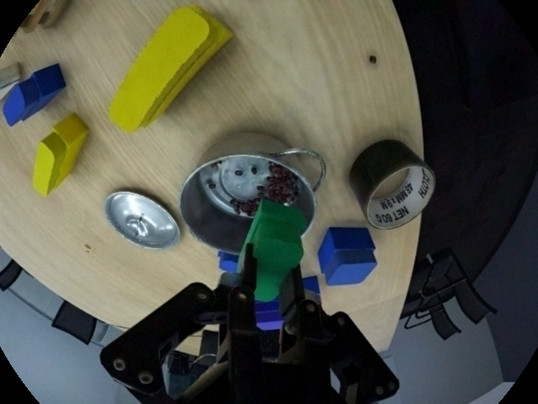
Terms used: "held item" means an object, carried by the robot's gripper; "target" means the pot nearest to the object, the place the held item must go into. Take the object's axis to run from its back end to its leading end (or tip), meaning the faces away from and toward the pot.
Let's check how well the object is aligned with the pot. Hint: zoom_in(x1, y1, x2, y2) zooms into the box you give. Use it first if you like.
zoom_in(130, 60, 440, 370)
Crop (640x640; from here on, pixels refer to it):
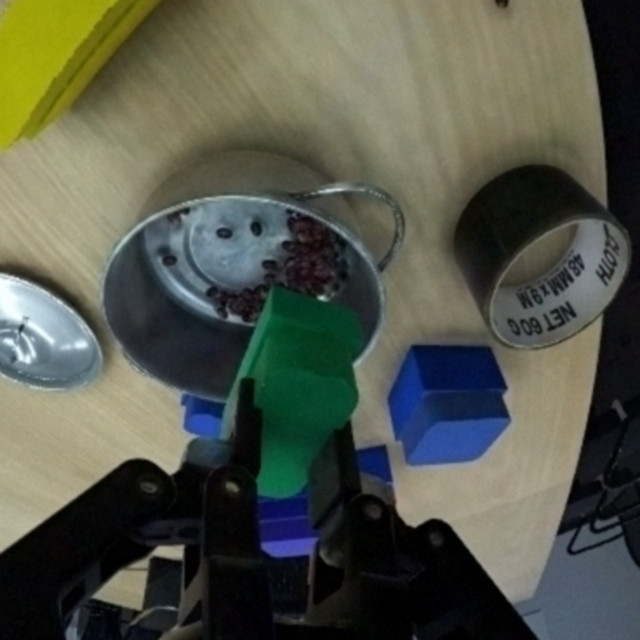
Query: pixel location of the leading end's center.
(284, 366)
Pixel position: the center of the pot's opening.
(241, 324)
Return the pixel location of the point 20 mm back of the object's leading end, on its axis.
(284, 403)
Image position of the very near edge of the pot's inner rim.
(239, 200)
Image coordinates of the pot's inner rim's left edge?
(107, 320)
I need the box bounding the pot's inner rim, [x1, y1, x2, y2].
[105, 202, 380, 402]
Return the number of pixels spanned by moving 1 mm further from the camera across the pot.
1.7
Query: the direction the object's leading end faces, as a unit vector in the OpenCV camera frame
[-0.01, -0.48, 0.87]
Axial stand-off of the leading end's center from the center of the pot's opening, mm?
23.4 mm
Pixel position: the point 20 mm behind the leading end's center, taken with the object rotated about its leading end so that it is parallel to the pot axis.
(286, 411)
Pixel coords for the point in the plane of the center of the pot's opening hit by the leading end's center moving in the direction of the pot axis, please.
(283, 322)
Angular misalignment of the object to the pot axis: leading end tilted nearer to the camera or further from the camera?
Further
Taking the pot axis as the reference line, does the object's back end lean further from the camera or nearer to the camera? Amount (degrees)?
Nearer, 13 degrees
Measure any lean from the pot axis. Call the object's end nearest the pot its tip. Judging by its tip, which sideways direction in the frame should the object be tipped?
Left
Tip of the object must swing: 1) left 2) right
1
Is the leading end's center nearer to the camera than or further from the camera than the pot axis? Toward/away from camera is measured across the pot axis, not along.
Nearer
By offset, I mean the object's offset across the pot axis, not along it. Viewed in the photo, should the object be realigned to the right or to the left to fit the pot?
Left
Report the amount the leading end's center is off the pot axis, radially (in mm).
17.6 mm
